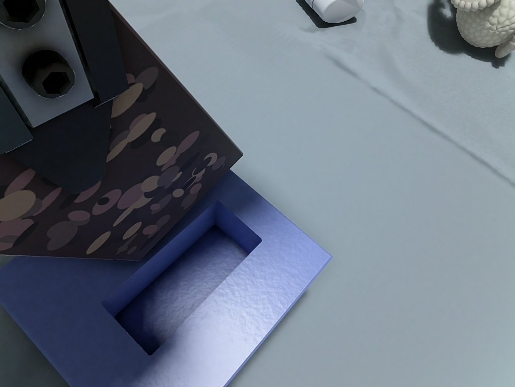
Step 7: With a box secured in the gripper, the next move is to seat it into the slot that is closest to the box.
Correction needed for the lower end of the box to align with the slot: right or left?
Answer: Right

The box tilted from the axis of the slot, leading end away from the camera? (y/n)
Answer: Yes

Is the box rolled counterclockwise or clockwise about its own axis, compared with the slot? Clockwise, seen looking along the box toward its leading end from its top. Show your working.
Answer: Across its leading end, its midline runs from (122, 240) to (225, 135)
Matched to the slot, that would run from (126, 245) to (220, 131)
So it's rolled about 5° clockwise
Answer: Clockwise

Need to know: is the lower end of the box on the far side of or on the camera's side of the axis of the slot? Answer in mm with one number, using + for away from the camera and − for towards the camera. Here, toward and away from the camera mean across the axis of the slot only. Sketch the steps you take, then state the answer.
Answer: Leading end at (173, 188), slot at (187, 269)
Gap along the axis ≈ 14.9 mm
Pushed straight in, it lands at (175, 205)
Its miss has a component of 64.5 px away from the camera
Scale that way ≈ 2.38 px/mm
Offset = 64.5 / 2.38 = 27.1 mm
Answer: 27.1

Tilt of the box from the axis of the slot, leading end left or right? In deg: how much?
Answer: Right, 23 deg

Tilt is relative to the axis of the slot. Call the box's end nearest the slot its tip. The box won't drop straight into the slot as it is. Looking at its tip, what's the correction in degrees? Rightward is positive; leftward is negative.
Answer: -23°

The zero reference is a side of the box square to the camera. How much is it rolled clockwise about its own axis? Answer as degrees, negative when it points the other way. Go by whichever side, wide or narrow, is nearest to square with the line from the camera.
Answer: 20

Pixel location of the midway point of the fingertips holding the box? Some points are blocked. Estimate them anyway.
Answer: (63, 153)

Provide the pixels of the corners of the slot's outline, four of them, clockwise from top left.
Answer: (99, 303), (217, 199), (263, 239), (149, 356)

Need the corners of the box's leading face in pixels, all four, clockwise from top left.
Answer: (206, 116), (244, 154), (139, 261), (105, 219)

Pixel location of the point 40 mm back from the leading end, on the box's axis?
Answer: (110, 158)

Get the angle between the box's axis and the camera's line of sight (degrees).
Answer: 28 deg

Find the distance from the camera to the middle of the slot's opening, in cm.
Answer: 14.9 cm

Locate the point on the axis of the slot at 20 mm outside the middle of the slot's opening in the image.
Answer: (185, 251)

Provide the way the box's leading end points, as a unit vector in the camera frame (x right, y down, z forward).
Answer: [0.22, 0.19, 0.96]

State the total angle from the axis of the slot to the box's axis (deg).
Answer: 27 deg
